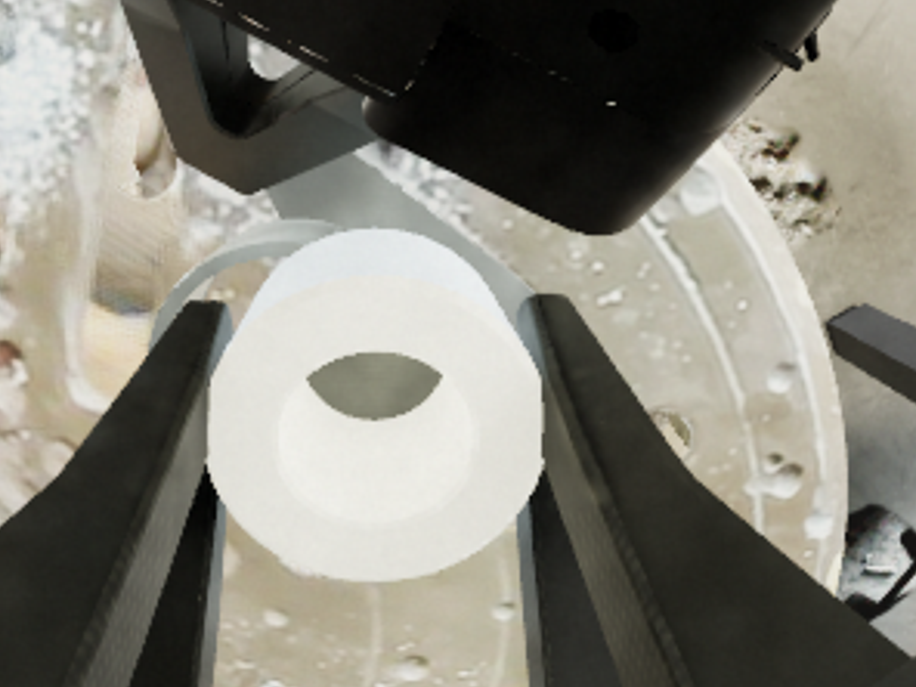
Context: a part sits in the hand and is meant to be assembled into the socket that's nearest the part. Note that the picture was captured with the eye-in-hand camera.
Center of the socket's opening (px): [285, 379]
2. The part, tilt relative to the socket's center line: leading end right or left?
Left
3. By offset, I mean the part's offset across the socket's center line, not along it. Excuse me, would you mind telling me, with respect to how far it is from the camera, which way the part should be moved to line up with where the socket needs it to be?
Farther from the camera
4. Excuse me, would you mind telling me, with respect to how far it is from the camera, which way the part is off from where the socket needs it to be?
Too near the camera
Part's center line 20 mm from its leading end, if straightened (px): [364, 401]
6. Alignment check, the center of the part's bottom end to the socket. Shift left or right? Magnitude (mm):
9.9 mm left
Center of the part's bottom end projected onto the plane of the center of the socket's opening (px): [374, 348]
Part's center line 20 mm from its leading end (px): [374, 402]
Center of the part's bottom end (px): [374, 352]
